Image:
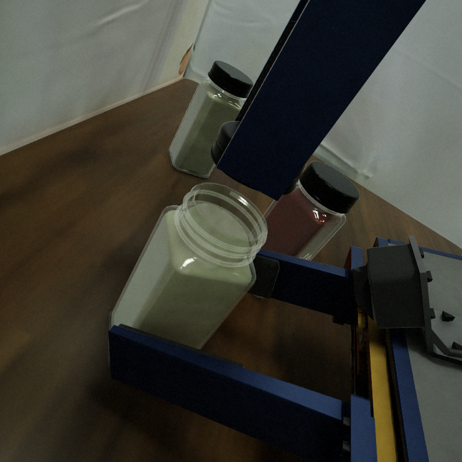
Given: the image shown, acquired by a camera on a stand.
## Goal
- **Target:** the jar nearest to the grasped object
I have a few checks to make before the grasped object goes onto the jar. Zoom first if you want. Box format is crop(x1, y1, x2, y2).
crop(150, 90, 340, 280)
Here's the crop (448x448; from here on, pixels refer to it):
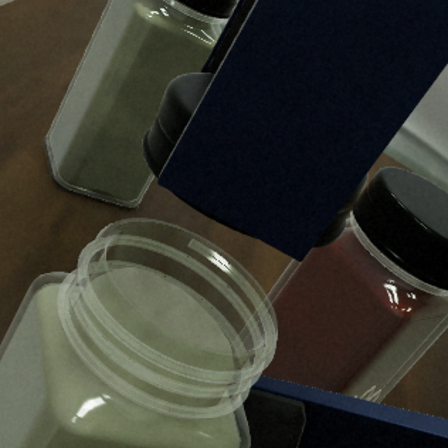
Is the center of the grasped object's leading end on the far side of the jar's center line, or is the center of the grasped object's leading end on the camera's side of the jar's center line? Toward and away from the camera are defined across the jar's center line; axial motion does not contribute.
Far side
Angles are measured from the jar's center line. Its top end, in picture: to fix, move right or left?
right
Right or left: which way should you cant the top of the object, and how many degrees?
Right, 7 degrees
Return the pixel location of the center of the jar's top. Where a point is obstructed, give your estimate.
(191, 283)
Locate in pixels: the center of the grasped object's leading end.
(243, 184)
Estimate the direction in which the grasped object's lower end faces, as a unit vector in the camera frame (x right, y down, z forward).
[-0.37, 0.76, 0.54]
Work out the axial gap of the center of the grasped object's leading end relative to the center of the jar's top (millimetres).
10.5 mm
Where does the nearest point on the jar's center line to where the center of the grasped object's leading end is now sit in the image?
(221, 236)
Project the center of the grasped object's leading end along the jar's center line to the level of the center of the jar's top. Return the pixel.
(216, 226)
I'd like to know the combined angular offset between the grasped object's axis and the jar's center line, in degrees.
7°
